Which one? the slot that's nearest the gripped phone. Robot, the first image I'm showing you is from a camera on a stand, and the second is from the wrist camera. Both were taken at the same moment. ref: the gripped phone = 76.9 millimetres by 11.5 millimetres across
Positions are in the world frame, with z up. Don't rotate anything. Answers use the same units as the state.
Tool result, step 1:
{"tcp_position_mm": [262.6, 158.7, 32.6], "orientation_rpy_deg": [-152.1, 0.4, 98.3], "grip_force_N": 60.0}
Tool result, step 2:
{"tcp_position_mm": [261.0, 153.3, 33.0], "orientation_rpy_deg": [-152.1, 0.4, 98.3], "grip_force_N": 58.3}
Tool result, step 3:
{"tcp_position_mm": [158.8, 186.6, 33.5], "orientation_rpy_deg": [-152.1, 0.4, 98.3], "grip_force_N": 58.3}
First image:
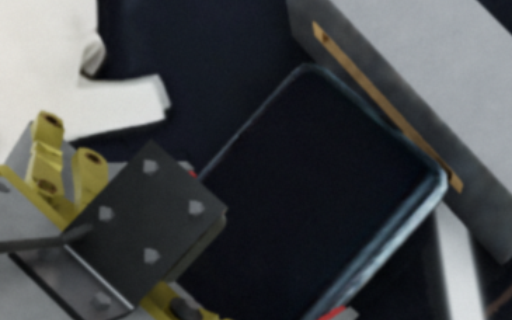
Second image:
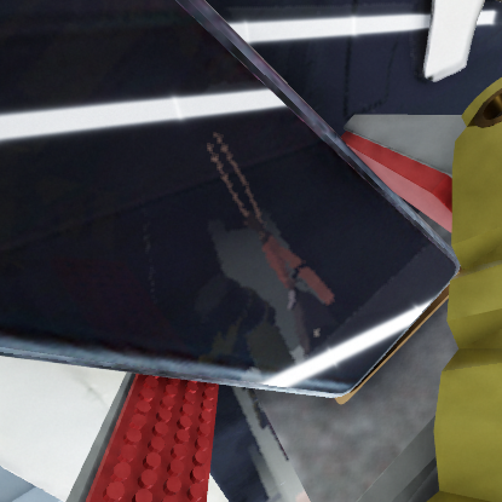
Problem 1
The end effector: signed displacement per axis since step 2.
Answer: [-102.2, 33.3, 0.5]
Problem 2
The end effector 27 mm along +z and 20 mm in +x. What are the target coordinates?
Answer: [178.8, 186.6, 60.5]
